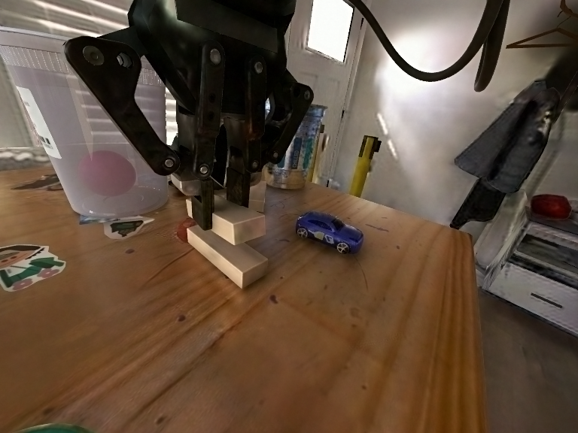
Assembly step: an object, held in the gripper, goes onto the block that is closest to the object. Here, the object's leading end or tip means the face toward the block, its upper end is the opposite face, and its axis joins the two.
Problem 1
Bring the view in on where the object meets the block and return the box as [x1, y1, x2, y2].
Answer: [130, 160, 290, 320]
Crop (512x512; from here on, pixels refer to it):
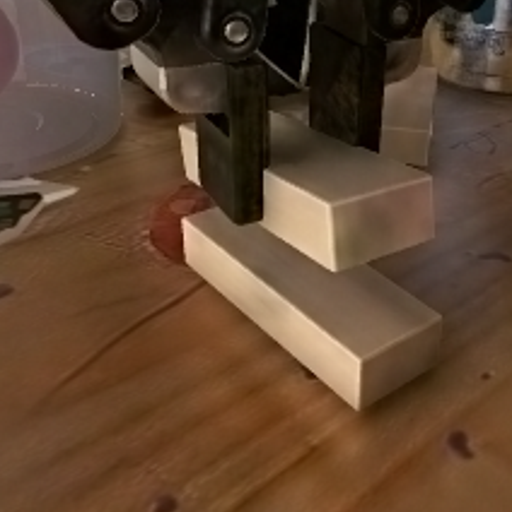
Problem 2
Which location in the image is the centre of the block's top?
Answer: (303, 262)
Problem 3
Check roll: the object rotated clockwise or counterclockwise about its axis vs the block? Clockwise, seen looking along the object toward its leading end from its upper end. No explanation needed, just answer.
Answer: Clockwise
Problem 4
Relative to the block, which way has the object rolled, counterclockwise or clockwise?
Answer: Clockwise
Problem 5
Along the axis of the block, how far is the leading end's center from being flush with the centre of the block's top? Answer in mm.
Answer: 16.9 mm
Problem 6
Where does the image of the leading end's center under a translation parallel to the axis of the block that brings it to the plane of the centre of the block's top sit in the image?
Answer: (298, 265)
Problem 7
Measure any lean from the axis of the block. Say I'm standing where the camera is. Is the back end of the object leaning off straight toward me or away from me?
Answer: Away
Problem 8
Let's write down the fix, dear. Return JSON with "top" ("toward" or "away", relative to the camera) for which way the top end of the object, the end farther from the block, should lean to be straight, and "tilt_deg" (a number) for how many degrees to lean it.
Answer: {"top": "toward", "tilt_deg": 8}
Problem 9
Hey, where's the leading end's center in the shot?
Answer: (298, 205)
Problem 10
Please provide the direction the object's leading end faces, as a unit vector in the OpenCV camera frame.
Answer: [0.00, 0.94, 0.34]
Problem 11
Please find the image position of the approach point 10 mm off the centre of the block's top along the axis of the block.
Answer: (303, 228)
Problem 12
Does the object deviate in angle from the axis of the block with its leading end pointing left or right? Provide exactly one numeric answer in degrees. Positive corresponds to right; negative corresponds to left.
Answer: 5
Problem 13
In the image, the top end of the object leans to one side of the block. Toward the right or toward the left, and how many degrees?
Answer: Toward the left, 5°
